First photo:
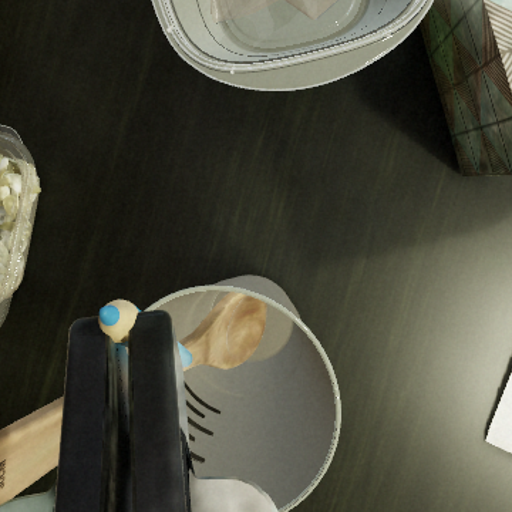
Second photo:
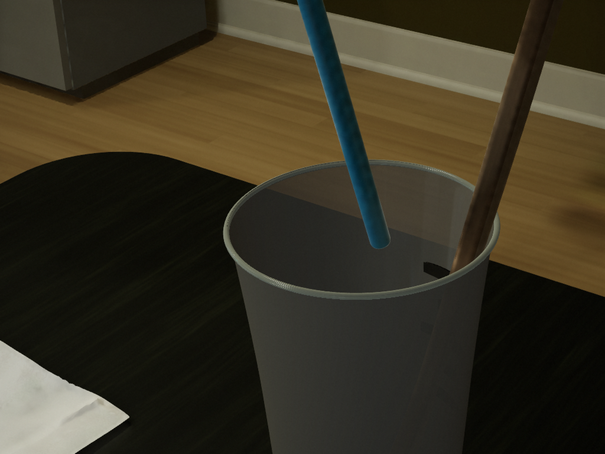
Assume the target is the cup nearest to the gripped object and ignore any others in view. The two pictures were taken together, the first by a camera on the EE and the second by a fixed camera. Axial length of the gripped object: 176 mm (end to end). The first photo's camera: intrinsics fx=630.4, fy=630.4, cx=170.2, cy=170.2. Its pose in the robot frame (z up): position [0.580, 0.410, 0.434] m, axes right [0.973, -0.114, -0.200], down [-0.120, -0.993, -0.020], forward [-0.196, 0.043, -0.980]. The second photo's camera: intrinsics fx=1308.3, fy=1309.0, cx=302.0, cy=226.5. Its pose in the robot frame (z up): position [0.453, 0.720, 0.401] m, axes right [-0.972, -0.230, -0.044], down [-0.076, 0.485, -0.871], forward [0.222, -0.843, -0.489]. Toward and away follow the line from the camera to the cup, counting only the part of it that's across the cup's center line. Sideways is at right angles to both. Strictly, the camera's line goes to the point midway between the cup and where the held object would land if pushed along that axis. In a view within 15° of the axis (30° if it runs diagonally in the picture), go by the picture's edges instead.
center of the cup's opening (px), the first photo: (218, 406)
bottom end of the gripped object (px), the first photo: (184, 358)
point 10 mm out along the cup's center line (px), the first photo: (215, 415)
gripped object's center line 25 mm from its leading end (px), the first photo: (179, 355)
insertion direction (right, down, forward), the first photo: [0.20, 0.02, 0.98]
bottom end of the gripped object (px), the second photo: (380, 242)
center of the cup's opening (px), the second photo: (360, 220)
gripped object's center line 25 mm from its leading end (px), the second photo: (365, 189)
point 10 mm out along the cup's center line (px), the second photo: (360, 195)
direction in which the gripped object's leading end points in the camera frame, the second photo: [0.24, 0.70, 0.67]
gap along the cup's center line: 4.3 mm
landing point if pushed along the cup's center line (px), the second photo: (381, 253)
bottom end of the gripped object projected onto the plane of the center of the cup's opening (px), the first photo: (185, 355)
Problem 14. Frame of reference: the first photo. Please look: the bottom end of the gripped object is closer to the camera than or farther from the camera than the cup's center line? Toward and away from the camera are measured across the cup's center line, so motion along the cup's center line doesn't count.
closer
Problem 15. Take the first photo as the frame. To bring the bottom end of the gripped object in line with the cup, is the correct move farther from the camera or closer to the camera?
farther
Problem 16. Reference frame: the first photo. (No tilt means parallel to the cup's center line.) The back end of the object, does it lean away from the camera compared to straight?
No
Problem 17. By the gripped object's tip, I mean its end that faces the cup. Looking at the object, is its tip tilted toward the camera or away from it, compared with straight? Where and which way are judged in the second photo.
away
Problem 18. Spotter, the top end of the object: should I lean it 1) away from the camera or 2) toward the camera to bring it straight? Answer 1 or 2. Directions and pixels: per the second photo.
1
